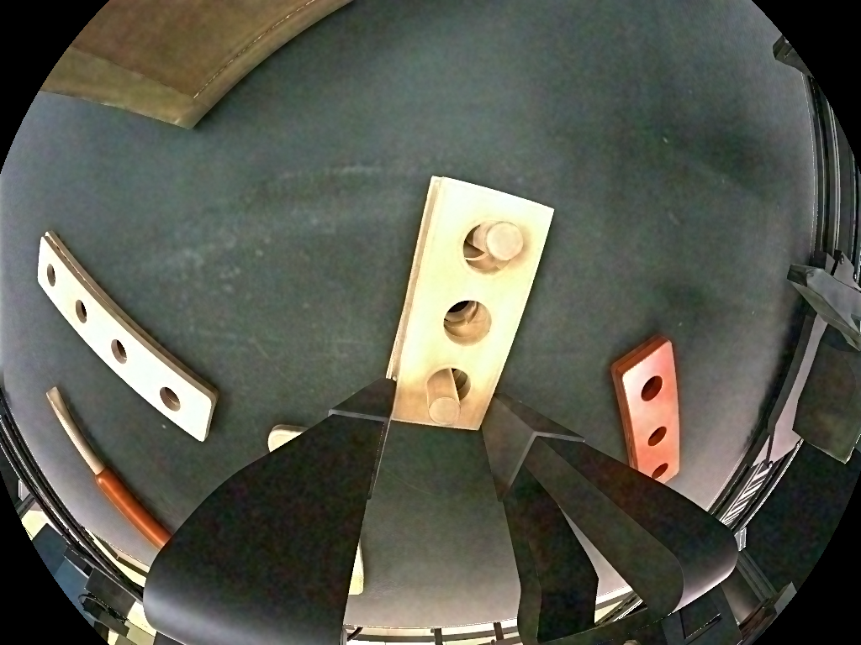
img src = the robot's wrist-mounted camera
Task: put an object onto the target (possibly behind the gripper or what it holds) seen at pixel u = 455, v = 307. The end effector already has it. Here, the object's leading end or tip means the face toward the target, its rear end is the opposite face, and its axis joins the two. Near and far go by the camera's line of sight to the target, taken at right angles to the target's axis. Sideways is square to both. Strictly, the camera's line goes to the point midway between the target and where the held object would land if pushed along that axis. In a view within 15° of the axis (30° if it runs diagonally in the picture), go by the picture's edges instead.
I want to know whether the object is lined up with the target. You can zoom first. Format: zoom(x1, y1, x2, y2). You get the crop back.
zoom(250, 20, 710, 480)
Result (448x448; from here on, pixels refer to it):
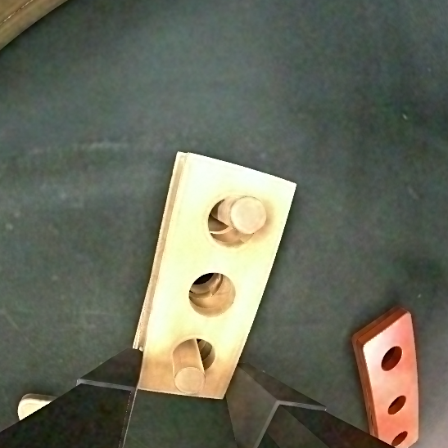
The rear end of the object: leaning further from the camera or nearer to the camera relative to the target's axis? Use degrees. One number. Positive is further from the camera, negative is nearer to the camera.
4
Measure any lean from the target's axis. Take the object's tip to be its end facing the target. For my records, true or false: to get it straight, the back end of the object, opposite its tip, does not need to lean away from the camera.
True
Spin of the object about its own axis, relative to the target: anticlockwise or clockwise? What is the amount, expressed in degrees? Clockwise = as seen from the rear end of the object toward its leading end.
0 deg
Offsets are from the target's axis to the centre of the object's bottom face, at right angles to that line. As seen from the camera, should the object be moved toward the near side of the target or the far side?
near
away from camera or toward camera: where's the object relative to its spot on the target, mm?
away from camera, 2 mm
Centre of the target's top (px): [200, 279]
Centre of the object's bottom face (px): [207, 290]
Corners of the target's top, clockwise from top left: [176, 149], [276, 176], [217, 382], [132, 370]
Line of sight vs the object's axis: 25 deg
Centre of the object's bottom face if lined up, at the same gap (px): [203, 284]
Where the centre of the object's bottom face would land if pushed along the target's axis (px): [204, 284]
